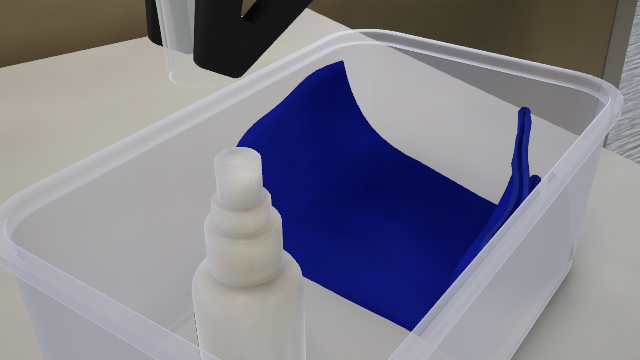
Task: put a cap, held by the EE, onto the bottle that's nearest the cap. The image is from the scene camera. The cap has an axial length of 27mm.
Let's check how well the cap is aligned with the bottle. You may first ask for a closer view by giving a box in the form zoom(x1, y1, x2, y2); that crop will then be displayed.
zoom(130, 30, 310, 210)
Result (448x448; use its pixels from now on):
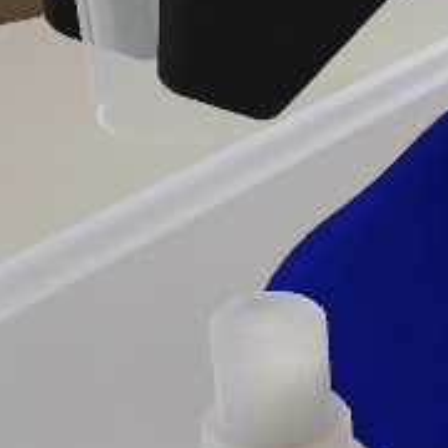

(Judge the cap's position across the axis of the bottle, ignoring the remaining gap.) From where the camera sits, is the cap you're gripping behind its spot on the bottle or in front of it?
Behind

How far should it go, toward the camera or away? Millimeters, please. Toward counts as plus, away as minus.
+5.3 mm

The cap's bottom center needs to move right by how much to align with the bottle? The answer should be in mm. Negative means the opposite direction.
6.2

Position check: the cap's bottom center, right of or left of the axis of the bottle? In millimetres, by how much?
6.2 mm left
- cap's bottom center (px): (193, 107)
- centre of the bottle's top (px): (267, 315)
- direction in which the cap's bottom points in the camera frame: [0.04, 0.85, 0.53]
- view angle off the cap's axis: 67.3°
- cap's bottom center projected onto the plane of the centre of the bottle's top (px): (212, 298)
